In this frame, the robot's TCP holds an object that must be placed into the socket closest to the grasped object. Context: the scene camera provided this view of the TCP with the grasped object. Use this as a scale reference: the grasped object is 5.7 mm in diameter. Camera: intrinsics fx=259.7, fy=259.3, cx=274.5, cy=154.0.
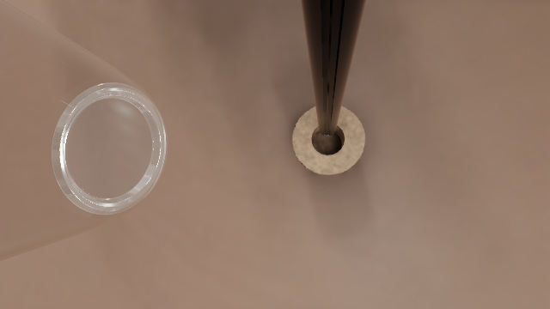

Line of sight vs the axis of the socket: 7.2°
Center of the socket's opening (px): (327, 138)
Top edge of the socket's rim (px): (327, 122)

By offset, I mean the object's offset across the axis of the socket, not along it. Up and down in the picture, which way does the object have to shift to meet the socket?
Down

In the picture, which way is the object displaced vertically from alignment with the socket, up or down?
Up
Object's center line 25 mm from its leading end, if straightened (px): (328, 110)
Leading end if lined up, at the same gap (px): (327, 138)
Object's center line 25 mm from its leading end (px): (328, 109)
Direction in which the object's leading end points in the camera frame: [0.19, 0.08, 0.98]
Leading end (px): (327, 127)

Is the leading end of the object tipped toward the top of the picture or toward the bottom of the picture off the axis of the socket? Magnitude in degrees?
0.8° down
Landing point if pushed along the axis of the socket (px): (327, 128)
